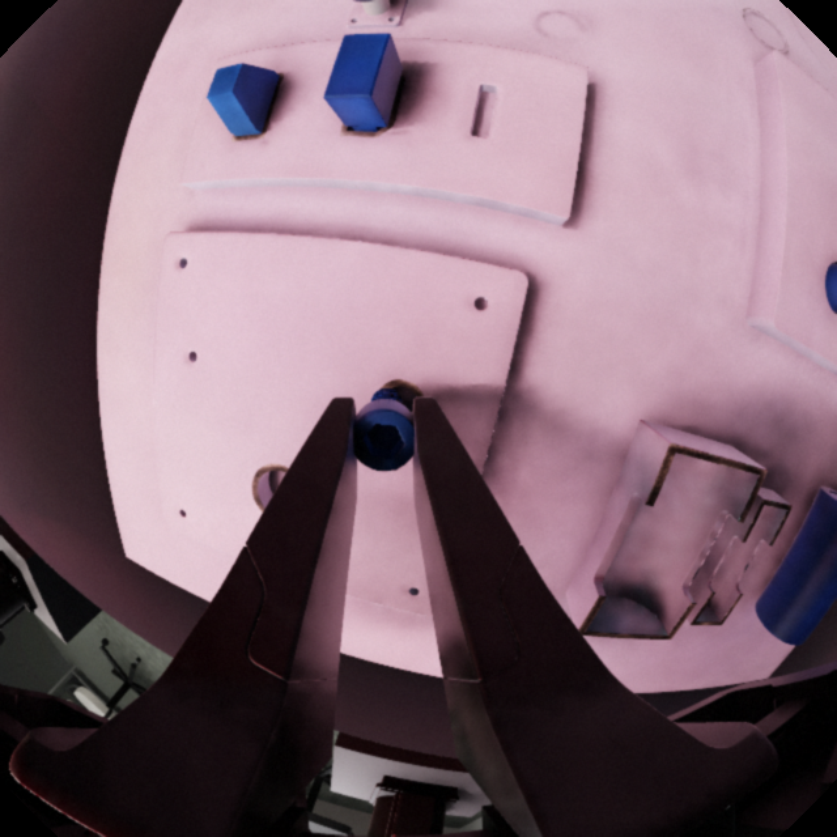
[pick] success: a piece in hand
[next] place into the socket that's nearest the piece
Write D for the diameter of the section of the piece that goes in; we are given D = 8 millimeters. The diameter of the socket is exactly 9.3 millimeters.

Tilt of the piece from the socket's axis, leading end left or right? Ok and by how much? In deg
12 degrees left
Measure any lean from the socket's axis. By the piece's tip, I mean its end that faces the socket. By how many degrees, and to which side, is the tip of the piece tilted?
12° to the left
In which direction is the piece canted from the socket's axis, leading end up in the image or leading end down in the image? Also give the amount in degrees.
1 degree up
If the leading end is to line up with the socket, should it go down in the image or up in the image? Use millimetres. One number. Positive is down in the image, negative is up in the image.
1
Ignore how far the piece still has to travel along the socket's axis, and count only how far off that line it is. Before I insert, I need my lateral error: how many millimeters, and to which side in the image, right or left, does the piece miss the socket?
3 mm, left
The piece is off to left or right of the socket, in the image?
Left
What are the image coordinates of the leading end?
(386, 402)
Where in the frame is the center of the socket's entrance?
(400, 403)
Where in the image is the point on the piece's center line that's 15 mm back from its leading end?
(385, 420)
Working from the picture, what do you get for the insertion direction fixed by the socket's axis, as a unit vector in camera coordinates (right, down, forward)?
[0.14, -0.28, 0.95]
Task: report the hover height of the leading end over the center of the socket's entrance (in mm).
1
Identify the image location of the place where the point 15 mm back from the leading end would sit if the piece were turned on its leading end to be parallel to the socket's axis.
(371, 419)
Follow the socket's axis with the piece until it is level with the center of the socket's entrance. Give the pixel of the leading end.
(387, 401)
